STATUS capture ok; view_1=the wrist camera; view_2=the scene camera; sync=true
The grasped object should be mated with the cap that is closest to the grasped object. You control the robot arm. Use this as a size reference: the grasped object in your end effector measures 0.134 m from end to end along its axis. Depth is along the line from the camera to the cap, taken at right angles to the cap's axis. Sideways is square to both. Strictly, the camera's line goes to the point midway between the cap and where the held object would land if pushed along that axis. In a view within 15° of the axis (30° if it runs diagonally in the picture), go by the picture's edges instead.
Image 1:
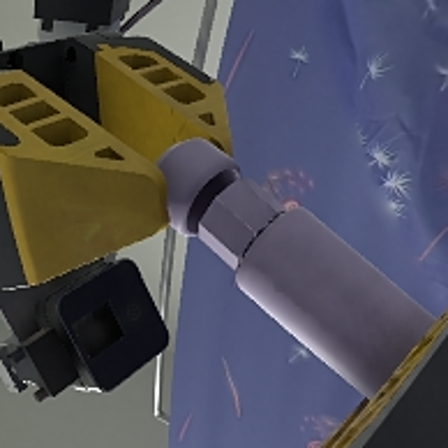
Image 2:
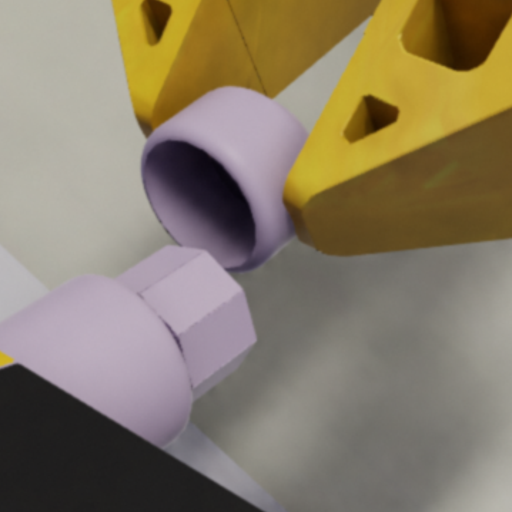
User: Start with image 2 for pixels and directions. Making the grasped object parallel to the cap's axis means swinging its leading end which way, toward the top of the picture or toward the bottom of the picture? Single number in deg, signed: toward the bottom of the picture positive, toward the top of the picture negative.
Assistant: -5

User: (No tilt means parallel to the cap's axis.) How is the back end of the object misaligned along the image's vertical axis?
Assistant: Tilted up

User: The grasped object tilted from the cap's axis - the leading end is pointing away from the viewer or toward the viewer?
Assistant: Away

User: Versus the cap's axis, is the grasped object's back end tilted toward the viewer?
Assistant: Yes

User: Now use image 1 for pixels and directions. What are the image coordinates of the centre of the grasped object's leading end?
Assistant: (224, 207)

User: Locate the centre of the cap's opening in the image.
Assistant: (213, 201)

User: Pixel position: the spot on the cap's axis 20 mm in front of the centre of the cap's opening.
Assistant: (276, 249)

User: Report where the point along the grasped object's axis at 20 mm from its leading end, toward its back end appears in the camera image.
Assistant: (293, 267)

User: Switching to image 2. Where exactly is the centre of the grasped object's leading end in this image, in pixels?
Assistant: (202, 306)

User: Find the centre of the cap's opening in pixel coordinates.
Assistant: (198, 204)

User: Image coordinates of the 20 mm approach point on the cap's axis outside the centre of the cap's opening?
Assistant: (86, 291)

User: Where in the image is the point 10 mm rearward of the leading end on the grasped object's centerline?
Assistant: (145, 345)

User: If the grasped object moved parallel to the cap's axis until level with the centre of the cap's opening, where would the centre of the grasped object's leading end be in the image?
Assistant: (243, 271)

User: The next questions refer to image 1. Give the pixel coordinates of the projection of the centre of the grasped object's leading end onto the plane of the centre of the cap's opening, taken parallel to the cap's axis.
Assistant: (199, 188)
